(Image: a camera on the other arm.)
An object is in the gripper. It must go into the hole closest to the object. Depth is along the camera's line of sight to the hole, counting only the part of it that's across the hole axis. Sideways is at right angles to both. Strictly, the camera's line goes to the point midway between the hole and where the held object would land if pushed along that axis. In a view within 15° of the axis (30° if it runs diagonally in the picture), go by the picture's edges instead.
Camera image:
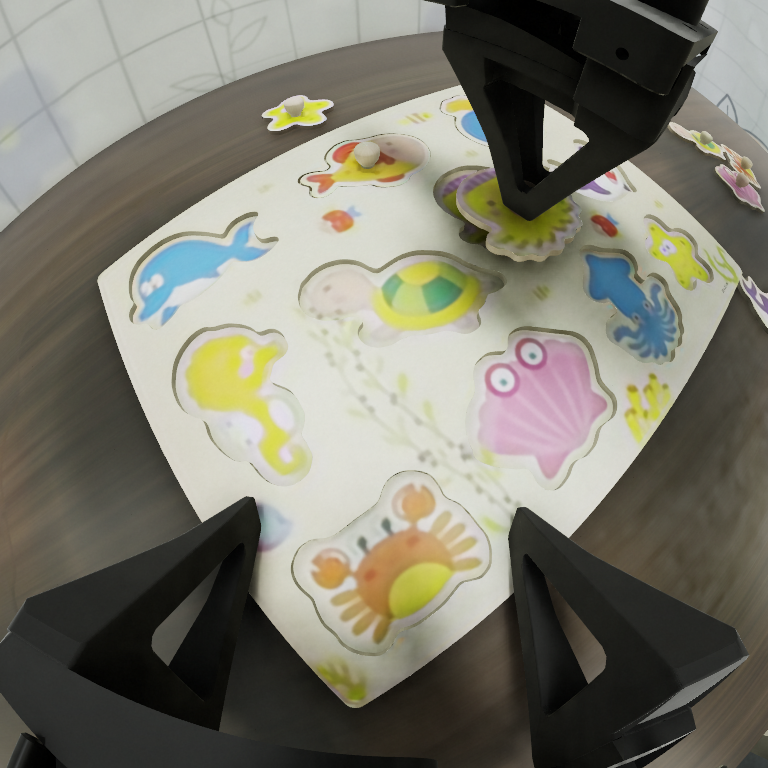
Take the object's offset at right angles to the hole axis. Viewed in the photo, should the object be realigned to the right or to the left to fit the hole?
Left

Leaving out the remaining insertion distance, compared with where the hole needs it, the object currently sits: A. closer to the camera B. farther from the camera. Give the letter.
A

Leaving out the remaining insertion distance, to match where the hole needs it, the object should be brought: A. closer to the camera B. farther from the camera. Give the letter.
B

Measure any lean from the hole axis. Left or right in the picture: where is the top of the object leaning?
Left

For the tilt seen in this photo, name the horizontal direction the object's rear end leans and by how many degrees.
Left, 4°
